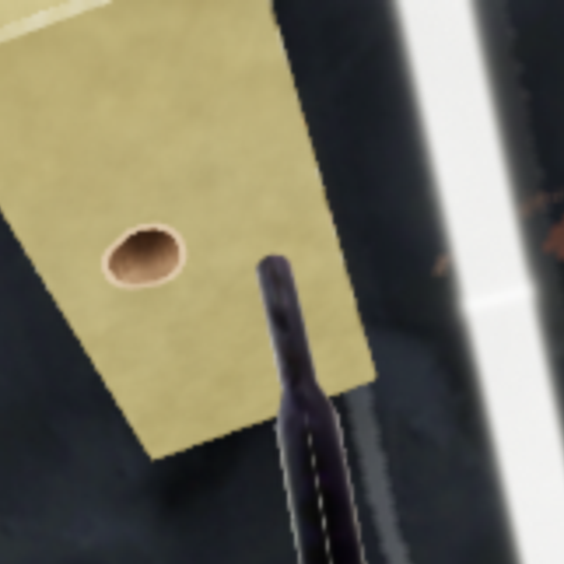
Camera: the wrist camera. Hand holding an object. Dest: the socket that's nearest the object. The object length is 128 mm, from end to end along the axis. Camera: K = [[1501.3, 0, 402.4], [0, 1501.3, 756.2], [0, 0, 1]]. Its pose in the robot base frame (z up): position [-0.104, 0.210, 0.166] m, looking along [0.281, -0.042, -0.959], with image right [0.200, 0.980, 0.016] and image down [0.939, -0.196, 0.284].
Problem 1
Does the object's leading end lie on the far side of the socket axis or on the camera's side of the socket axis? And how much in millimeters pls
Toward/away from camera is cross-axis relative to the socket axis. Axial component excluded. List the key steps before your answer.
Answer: Leading end at (272, 264), socket at (145, 257)
Gap along the axis ≈ 13.6 mm
Pushed straight in, it lands at (210, 89)
Its miss has a component of 139.2 px towards the camera
Scale that way ≈ 10.96 px/mm
Offset = 139.2 / 10.96 = 12.7 mm
=> camera's side, 12.7 mm
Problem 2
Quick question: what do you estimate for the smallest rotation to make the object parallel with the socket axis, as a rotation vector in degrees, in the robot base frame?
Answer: [-3, -6, 5]
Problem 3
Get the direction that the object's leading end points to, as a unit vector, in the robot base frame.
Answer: [-0.87, -0.03, -0.48]
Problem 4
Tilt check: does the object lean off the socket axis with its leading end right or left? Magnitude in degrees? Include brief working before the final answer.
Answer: Leading end at (272, 264)
10 mm back along its center line: (307, 419)
If it were straight, that would be at (322, 405)
The difference has a component of 18.2 px left
At about 17.7 px/mm, that's 18.2 / 17.7 = 1.0 mm
Its rear end leans asin(1.0 / 10) = 6° that way, so its leading end points right
=> right, 6 degrees
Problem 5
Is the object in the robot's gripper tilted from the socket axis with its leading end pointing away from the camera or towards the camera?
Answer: towards
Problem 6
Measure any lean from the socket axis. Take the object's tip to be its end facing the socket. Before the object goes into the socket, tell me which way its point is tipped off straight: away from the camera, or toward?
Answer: Toward
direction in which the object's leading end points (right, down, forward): [-0.22, -0.95, 0.22]
